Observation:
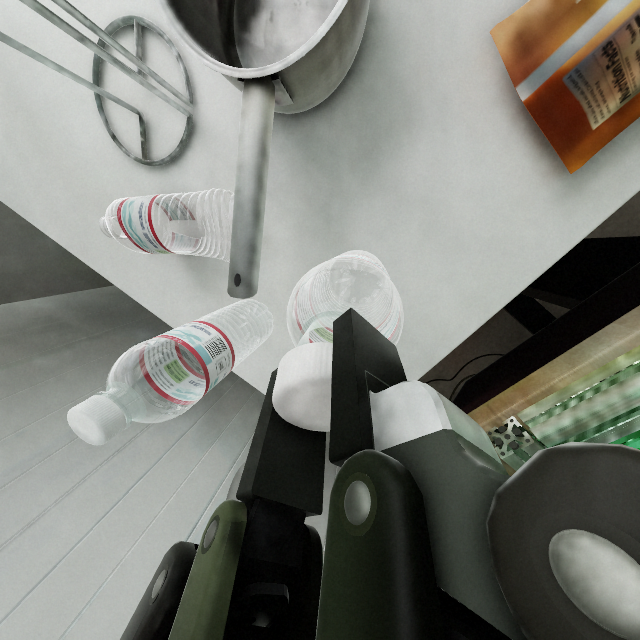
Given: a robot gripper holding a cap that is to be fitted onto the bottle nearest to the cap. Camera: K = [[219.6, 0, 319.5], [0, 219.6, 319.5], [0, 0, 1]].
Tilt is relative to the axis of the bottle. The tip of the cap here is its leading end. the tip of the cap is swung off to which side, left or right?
left

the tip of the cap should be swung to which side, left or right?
right

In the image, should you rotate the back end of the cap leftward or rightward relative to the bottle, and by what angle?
Leftward, 14°

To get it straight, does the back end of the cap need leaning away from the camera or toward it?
Toward the camera
